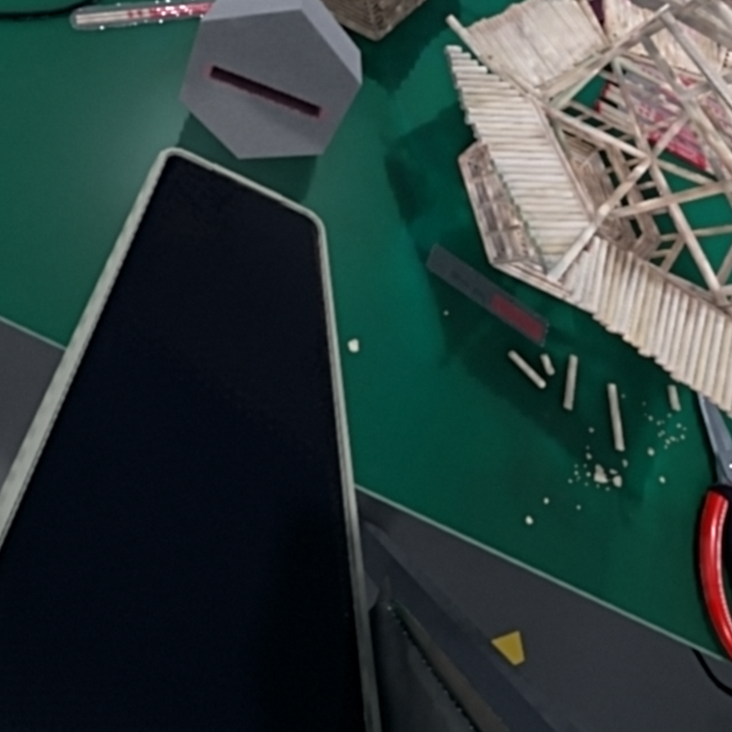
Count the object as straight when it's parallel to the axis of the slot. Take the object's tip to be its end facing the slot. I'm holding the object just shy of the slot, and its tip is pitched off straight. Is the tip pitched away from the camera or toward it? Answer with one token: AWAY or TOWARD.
AWAY
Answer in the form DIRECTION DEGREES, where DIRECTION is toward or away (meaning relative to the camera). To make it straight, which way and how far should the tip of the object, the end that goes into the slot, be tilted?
toward 7
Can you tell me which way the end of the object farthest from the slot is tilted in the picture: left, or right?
Right
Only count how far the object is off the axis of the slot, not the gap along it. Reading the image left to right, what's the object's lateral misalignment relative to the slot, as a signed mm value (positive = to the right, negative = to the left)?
+3.1 mm
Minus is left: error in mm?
3.1 mm
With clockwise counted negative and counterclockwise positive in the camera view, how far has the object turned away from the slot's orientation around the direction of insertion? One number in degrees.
-10°
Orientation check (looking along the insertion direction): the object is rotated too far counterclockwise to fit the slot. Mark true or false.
False
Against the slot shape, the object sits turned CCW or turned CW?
CW
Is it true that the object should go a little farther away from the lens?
Yes
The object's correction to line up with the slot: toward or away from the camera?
Away
